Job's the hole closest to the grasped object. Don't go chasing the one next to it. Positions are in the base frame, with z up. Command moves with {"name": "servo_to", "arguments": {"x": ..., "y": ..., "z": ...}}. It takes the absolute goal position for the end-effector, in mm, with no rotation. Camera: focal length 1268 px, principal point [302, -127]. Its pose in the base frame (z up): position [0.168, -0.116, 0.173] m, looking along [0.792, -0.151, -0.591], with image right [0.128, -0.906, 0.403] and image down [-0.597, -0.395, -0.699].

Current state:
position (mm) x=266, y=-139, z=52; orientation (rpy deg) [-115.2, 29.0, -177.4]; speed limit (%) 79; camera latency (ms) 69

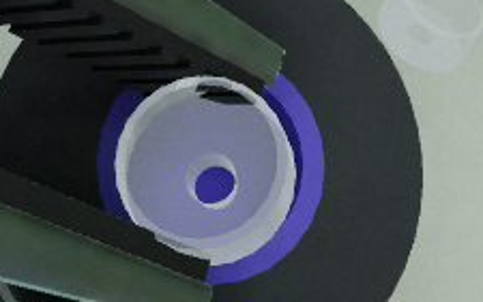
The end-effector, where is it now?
x=266, y=-139, z=52
